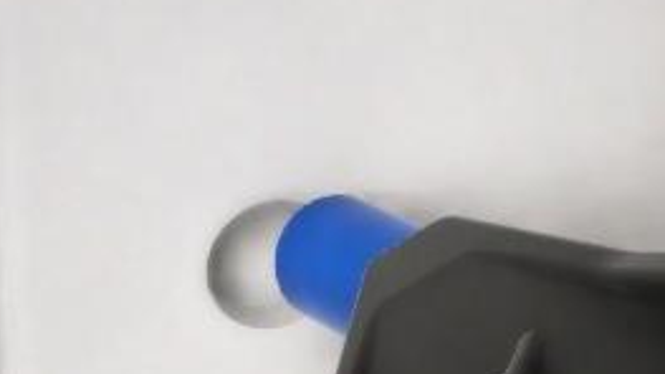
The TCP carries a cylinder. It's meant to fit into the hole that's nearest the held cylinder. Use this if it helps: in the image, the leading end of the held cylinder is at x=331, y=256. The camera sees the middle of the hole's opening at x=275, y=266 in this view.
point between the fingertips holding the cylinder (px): x=463, y=286
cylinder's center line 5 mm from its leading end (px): x=349, y=265
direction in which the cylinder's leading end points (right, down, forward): [-0.51, -0.24, 0.83]
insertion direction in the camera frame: [-0.39, -0.38, 0.84]
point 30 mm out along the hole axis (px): x=353, y=367
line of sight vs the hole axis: 28°
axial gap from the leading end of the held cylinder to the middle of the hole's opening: 2 mm
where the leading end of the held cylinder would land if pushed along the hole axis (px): x=325, y=249

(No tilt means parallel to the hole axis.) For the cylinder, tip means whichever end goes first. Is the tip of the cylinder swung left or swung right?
It's swung left.

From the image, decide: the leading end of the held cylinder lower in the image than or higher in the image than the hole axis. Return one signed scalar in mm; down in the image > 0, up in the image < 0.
-1

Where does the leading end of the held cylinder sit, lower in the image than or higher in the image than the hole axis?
higher
